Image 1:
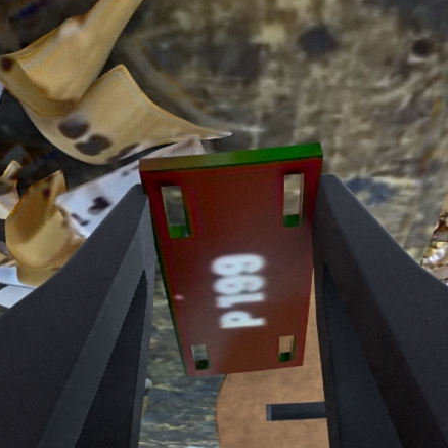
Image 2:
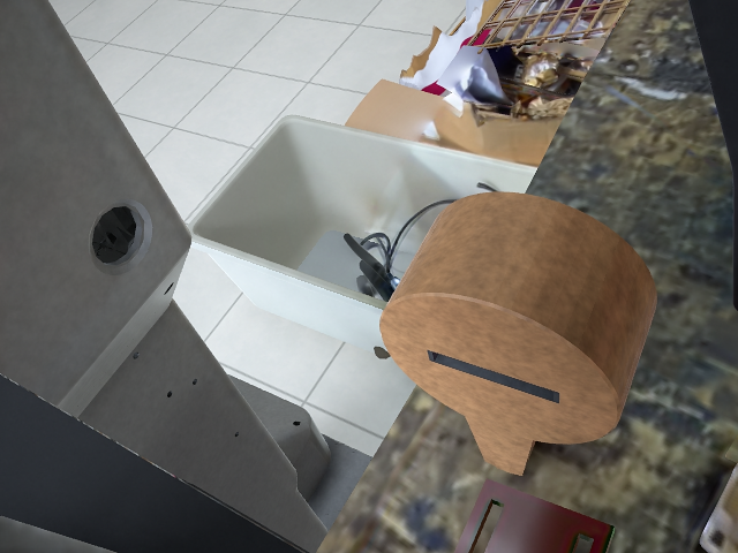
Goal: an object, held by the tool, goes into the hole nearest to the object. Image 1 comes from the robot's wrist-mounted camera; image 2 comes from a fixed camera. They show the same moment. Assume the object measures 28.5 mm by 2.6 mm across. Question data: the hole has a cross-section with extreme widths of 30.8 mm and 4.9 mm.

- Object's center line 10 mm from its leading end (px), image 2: (531, 546)

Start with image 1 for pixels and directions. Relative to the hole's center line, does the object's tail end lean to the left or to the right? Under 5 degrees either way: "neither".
neither
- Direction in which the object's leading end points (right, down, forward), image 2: [0.46, -0.75, 0.47]
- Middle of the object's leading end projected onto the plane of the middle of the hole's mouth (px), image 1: (247, 399)
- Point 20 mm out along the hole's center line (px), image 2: (458, 447)
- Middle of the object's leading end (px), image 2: (547, 503)
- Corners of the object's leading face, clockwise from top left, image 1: (185, 368), (301, 356), (302, 365), (185, 377)
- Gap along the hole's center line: 23.1 mm
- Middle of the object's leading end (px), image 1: (243, 367)
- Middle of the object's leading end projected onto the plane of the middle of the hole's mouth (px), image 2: (580, 413)
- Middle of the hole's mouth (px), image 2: (491, 375)

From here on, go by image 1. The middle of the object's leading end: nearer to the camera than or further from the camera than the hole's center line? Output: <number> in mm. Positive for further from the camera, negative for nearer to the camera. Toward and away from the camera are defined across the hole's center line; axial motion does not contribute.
2.7

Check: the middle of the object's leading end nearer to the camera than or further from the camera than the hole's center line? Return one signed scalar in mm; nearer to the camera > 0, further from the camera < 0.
-2.7

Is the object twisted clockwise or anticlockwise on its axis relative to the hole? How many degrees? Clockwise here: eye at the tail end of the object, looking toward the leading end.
Anticlockwise, 6 degrees

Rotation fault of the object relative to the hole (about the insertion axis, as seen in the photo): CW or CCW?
CCW
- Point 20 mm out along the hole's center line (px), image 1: (333, 383)
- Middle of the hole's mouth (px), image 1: (328, 409)
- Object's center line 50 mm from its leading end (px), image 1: (237, 262)

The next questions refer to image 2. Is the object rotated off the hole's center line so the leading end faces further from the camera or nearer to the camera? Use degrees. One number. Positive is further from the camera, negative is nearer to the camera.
0
